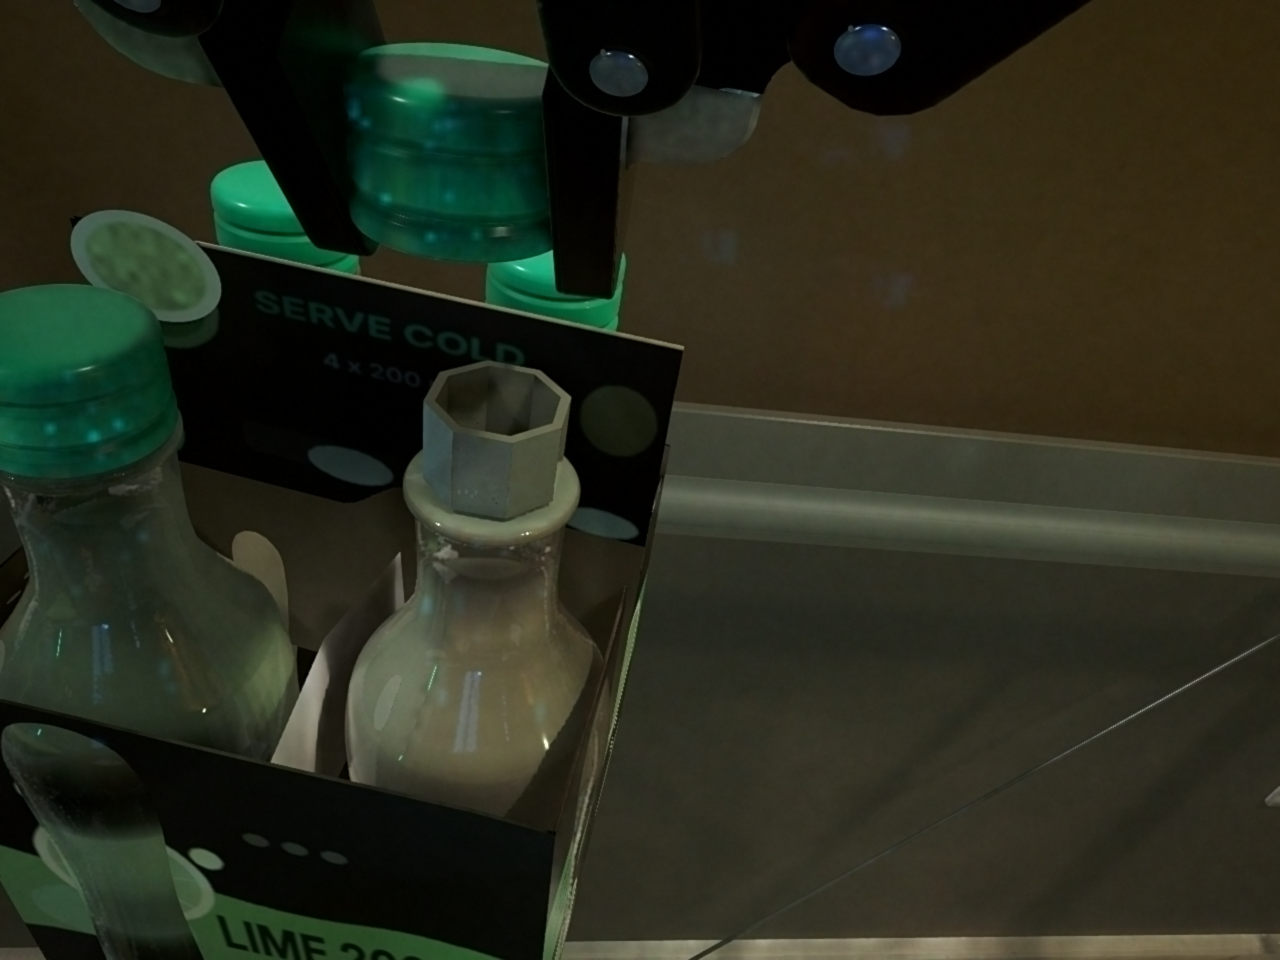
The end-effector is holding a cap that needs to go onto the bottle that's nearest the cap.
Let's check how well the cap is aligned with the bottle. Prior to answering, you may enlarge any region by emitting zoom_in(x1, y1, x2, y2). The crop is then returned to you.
zoom_in(140, 0, 730, 590)
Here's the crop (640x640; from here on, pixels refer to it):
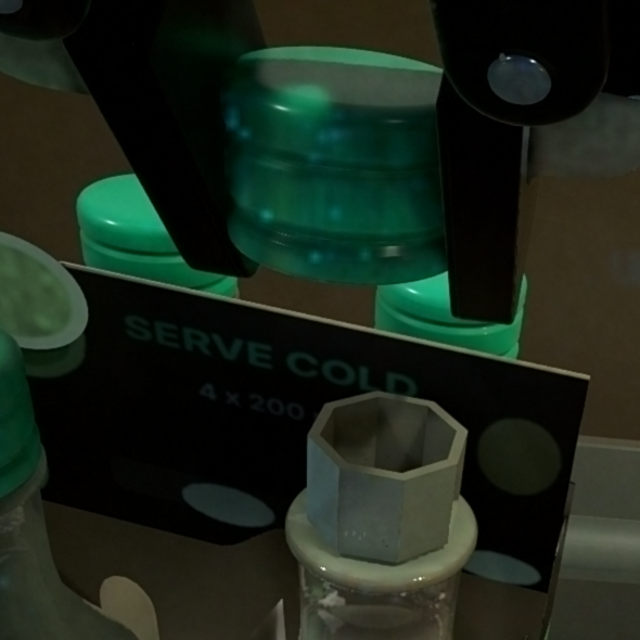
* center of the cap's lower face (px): (350, 239)
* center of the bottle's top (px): (389, 432)
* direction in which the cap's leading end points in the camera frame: [-0.15, 0.79, 0.59]
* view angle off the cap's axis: 68°
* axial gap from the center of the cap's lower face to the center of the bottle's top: 27 mm
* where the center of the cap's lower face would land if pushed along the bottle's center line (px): (344, 441)
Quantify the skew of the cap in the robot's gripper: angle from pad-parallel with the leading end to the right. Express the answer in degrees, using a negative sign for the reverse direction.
-1
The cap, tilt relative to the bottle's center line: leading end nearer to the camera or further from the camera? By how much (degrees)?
nearer, 1°
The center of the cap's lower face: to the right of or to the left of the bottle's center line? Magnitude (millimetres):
left, 6 mm
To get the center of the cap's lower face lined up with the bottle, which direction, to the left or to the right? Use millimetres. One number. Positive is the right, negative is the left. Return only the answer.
+6
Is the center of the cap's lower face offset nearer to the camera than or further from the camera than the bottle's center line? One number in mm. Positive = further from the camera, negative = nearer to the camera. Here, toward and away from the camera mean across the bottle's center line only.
-3
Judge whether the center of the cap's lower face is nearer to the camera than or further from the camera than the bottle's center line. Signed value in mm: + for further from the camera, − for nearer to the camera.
-3
